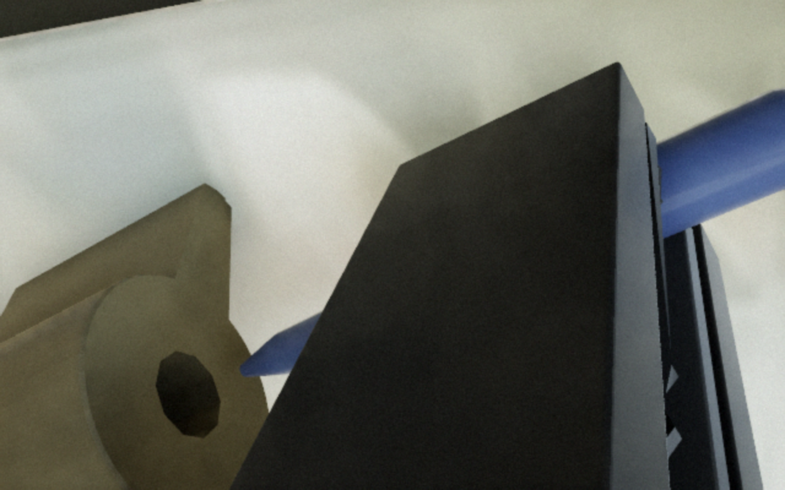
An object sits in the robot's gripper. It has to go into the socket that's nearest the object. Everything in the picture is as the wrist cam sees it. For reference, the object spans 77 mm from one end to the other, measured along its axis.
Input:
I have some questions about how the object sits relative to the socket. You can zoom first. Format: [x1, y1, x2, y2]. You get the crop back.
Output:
[120, 220, 350, 450]
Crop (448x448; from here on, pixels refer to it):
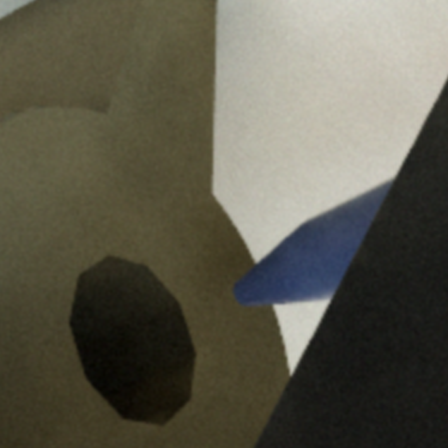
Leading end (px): (242, 293)
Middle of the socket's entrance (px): (135, 339)
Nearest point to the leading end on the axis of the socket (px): (196, 312)
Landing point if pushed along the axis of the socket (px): (184, 318)
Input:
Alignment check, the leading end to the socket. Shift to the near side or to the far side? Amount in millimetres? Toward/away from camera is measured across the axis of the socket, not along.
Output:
6.0 mm to the near side
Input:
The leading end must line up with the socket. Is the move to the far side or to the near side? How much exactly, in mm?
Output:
6.0 mm to the near side
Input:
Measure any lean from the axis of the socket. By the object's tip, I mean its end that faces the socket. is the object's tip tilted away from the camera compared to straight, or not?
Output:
yes
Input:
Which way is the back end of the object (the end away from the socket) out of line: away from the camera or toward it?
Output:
Toward it
